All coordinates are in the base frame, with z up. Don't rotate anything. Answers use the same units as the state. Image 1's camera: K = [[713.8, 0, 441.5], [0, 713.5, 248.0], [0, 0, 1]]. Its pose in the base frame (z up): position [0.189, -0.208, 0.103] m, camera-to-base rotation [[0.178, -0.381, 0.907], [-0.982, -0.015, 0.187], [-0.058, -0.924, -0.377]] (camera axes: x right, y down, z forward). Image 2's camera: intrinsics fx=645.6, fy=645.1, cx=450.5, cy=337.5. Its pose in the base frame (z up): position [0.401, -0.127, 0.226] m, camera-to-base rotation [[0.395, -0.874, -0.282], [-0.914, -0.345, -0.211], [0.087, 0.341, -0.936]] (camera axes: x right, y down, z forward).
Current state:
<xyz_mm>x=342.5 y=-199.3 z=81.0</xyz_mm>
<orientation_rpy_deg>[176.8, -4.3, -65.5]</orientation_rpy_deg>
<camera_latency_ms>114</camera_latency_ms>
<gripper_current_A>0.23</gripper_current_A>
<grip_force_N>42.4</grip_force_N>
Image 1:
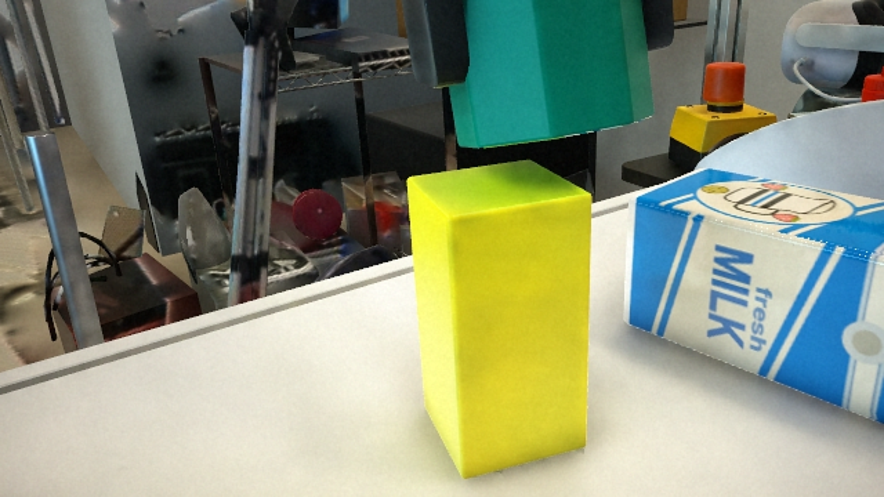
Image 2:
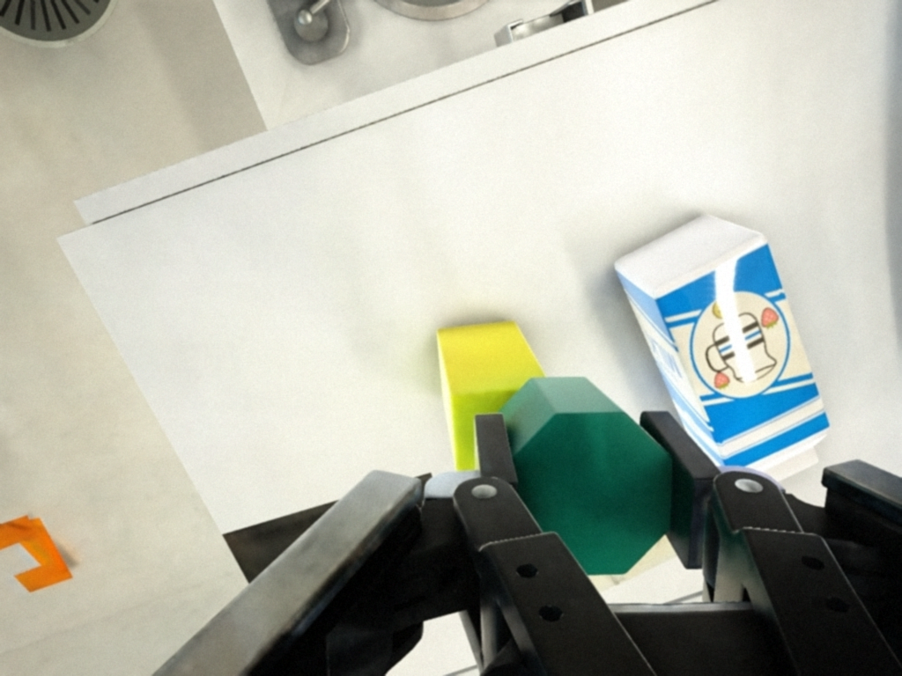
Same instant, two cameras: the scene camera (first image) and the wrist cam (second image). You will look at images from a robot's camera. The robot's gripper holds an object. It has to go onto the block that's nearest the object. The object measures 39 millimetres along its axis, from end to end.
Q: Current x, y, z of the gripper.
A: x=342.5 y=-199.3 z=81.0
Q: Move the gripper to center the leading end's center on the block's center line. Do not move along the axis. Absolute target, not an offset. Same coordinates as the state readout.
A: x=335.0 y=-187.3 z=81.0
